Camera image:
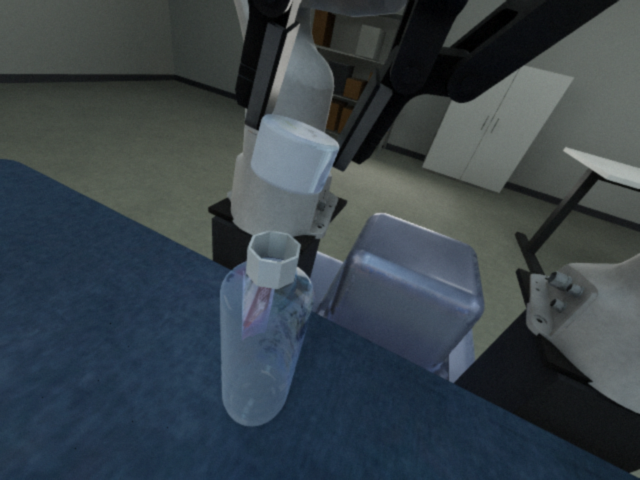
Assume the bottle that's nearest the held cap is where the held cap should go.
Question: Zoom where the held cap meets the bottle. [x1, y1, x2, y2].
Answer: [160, 100, 380, 320]
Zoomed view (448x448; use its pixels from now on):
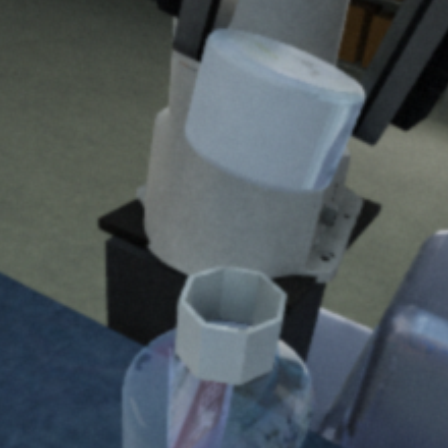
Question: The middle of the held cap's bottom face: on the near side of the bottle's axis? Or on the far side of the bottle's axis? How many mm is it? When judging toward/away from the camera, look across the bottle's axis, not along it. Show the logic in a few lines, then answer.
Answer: Leading end at x=259, y=157, bottle at x=234, y=296
Gap along the axis ≈ 36.9 mm
Pushed straight on, it lands at x=239, y=291
Its miss has a component of 6.2 px to the far side
Scale that way ≈ 2.4 px/mm
Offset = 6.2 / 2.4 = 2.6 mm
Answer: 2.6 mm to the far side
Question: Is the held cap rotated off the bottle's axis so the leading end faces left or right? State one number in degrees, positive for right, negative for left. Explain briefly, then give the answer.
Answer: Leading end at x=259, y=157
20 mm back along its center line: x=288, y=67
If it were straight, that would be at x=273, y=64
The difference has a component of 16.3 px right
At about 5.08 px/mm, that's 16.3 / 5.08 = 3.2 mm
Its top leans asin(3.2 / 20) = 9° that way, so its leading end points left
Answer: -9
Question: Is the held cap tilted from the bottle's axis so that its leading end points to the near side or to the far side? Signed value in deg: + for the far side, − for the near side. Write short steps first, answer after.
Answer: If it were straight, the held cap would be seen about 66° from end-on
It's seen about 70° from end-on
Its top leans 70 - 66 = 4° to the far side, so its leading end points to the near side
Answer: -4
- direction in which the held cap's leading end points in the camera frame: [-0.36, 0.79, 0.50]
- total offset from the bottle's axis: 2.8 mm
